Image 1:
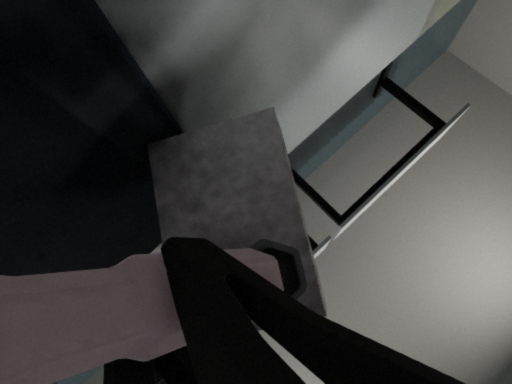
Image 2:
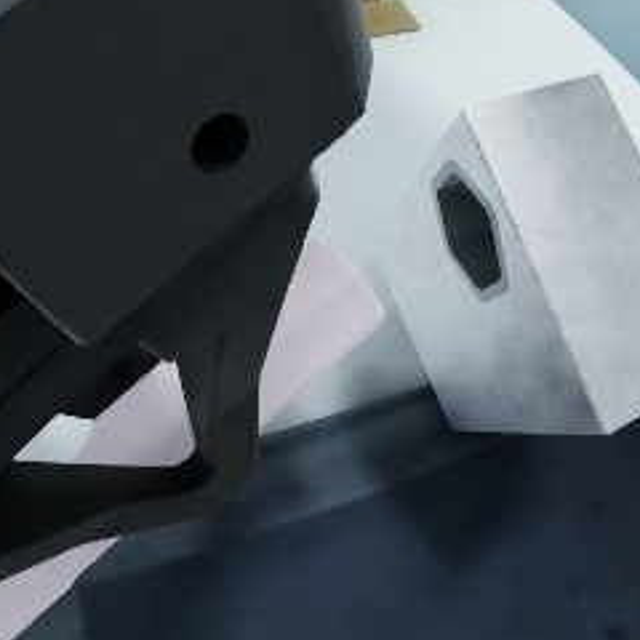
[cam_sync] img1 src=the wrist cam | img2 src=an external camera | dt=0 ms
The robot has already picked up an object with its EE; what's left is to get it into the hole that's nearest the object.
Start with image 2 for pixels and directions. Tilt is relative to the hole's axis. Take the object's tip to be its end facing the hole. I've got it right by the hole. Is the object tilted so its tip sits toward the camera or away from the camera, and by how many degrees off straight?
Tip away from the camera, 2.7°

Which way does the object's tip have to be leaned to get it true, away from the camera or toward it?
Toward

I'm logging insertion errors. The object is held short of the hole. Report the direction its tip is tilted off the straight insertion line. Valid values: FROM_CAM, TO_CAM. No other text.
FROM_CAM

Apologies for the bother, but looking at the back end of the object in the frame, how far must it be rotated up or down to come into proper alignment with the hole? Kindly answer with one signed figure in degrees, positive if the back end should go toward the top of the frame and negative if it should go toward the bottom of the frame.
+18.0°
